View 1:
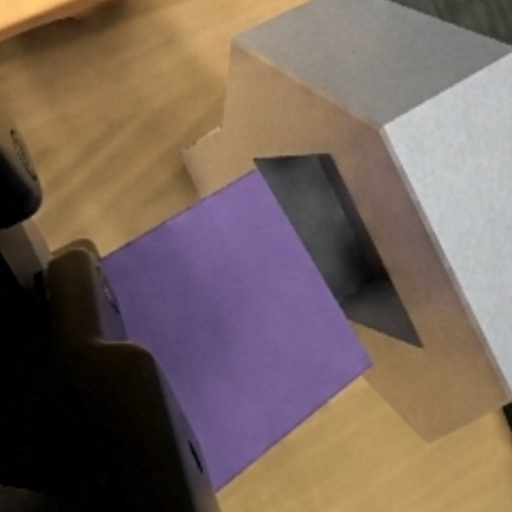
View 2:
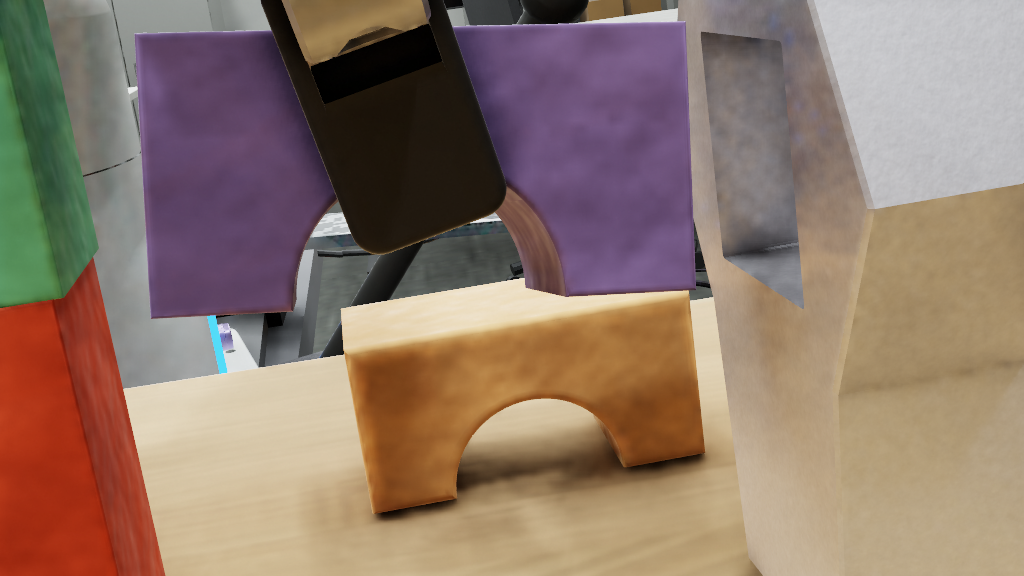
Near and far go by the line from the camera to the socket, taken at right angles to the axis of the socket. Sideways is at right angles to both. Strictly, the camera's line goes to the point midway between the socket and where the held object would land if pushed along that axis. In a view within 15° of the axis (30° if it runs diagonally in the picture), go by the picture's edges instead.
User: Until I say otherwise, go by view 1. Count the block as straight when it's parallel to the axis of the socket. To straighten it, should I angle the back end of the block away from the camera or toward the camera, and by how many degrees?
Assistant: Away from the camera, 7 degrees
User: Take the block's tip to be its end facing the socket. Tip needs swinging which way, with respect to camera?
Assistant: Toward the camera.
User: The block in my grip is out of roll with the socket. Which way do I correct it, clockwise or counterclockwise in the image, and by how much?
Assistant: Clockwise, by 11°.
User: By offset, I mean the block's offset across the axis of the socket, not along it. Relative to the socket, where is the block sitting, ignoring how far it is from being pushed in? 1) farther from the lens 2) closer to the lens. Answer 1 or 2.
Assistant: 2
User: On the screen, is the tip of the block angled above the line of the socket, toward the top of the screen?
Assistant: Yes
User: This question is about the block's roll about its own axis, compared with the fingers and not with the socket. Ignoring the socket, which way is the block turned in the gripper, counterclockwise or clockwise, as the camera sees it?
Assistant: It's turned counterclockwise in the gripper.
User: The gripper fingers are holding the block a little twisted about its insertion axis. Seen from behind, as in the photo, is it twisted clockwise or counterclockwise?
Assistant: Counterclockwise
